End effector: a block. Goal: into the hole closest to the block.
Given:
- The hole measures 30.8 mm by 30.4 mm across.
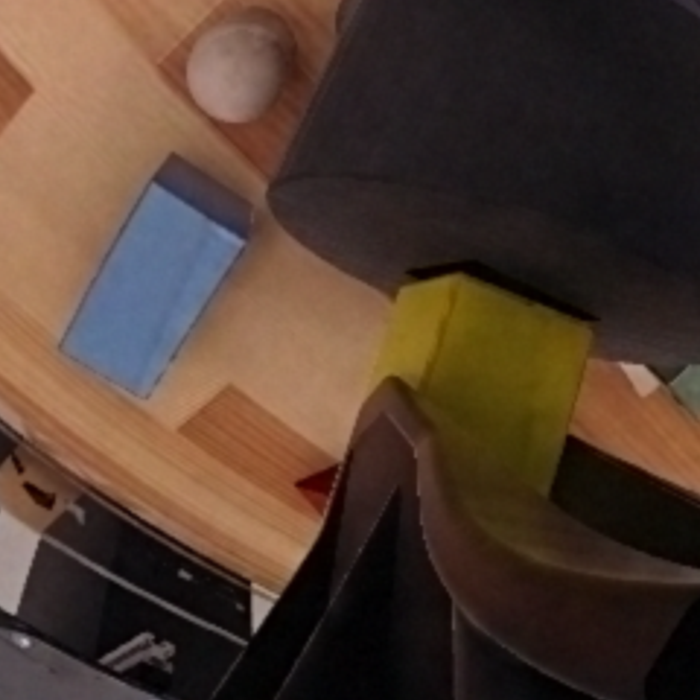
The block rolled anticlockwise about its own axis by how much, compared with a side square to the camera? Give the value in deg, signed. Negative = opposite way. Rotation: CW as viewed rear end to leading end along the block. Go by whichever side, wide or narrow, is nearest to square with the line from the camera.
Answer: -25

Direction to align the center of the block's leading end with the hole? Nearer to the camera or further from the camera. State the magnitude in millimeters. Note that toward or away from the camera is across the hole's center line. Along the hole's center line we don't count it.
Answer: Unclear from this view: somewhere between 1 mm further and 12 mm further. I'd look again from closer, or from another side.

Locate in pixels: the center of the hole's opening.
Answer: (498, 295)

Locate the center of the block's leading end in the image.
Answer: (493, 304)

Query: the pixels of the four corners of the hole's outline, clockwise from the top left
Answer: (401, 271), (474, 259), (604, 320), (515, 321)

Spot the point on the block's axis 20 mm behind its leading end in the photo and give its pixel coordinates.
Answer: (462, 405)

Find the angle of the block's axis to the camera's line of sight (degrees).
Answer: 79 deg

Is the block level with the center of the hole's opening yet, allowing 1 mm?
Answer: no

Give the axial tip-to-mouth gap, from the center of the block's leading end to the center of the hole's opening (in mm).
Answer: 3 mm

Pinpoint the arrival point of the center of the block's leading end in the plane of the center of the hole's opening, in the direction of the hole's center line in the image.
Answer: (498, 289)

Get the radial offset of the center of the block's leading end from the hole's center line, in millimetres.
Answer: 5 mm
